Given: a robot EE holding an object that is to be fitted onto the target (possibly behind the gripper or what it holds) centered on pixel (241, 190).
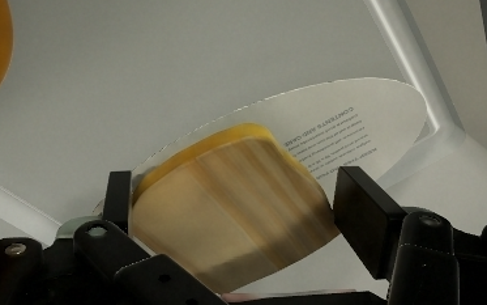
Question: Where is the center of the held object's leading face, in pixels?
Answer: [231, 209]
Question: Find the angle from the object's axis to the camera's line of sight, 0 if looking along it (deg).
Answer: 47 deg
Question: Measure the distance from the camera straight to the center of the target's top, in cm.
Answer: 18.9 cm
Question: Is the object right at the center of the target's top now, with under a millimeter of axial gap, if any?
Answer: No
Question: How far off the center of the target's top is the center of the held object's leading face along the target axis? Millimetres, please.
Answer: 15 mm
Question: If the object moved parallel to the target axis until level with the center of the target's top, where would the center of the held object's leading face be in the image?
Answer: [225, 181]
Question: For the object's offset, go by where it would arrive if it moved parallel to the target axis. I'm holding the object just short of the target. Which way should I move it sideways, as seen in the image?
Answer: Right.
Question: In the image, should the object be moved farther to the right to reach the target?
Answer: Yes
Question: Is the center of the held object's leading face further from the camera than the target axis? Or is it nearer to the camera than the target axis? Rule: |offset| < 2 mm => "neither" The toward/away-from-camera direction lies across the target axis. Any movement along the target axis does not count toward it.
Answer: Nearer
